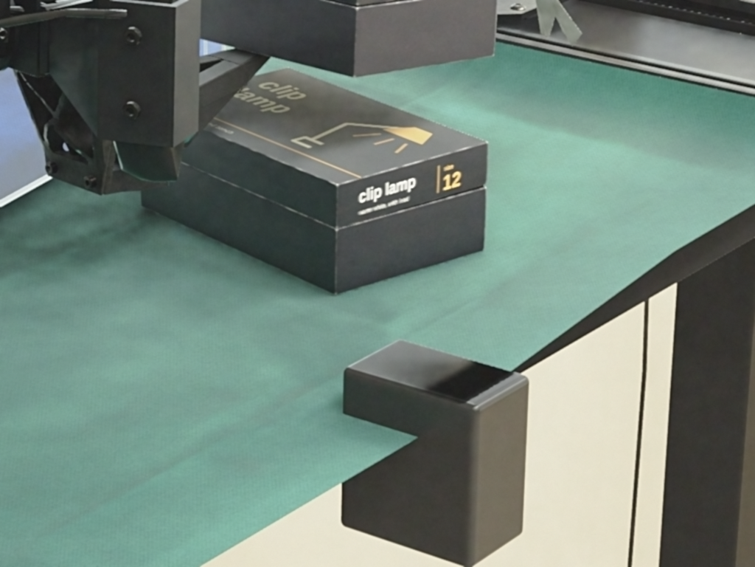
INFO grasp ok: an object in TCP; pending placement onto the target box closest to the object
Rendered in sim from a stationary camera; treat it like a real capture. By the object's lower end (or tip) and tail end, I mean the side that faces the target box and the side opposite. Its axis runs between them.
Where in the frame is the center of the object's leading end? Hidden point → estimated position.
[315, 41]
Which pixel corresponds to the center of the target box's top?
[311, 121]
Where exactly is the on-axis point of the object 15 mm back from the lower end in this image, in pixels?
[316, 8]
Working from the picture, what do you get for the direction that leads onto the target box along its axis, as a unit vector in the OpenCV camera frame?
[-0.02, 0.93, 0.37]
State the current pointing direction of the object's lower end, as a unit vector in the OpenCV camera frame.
[-0.05, 0.96, 0.27]
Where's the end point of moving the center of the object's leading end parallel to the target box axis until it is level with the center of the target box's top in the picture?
[314, 107]
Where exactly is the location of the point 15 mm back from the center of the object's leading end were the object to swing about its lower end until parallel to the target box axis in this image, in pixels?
[315, 9]
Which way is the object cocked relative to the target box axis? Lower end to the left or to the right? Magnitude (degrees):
Left, 2°
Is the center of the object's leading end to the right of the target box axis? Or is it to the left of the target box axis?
Right
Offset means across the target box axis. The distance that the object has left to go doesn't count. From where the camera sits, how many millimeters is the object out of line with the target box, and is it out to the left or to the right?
1.2 mm, to the right
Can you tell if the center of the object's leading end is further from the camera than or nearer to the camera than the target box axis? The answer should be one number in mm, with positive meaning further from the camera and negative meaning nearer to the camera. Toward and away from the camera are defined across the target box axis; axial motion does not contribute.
20.6
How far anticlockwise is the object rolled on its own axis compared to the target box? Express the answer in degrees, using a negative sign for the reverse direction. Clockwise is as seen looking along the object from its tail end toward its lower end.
4
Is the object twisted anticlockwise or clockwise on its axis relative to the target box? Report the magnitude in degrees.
Anticlockwise, 4°
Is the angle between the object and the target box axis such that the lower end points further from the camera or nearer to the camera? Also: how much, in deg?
Nearer, 6°
